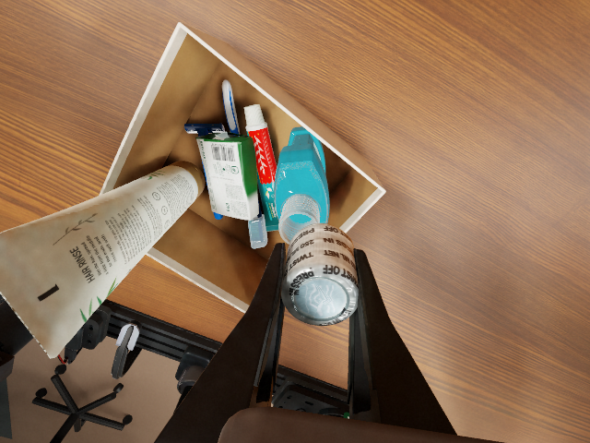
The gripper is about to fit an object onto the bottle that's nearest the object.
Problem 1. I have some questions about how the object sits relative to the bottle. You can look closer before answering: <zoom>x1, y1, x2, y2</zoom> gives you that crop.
<zoom>240, 180, 400, 340</zoom>
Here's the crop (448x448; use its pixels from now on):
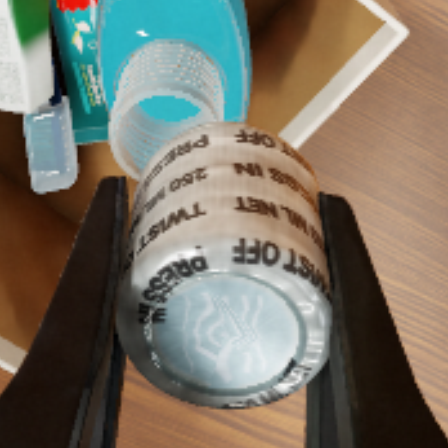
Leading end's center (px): [227, 193]
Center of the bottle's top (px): [164, 140]
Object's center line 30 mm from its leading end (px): [224, 304]
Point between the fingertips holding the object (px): [229, 209]
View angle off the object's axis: 33°
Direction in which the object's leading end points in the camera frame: [0.10, -0.45, 0.89]
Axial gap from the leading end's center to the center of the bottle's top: 22.8 mm
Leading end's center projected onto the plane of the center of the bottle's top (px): [225, 134]
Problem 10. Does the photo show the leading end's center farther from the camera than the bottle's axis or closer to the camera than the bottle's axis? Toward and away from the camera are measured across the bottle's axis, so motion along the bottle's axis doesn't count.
Closer
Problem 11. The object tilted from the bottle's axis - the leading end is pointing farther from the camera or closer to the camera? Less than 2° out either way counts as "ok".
ok
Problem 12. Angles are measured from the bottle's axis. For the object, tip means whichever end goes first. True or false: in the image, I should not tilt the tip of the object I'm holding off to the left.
False
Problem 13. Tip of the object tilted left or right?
Right
